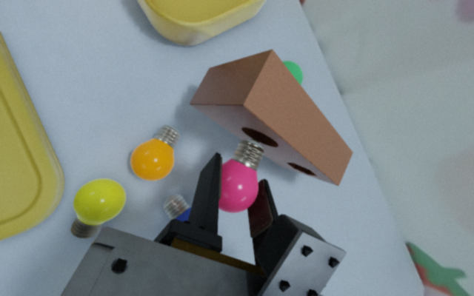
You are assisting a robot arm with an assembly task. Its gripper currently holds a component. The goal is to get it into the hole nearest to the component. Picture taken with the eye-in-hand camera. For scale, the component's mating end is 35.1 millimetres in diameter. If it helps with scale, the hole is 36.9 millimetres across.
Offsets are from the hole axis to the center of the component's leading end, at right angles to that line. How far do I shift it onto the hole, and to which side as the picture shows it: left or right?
2.1 mm to the right
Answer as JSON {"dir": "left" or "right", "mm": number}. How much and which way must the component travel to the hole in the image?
{"dir": "right", "mm": 2.1}
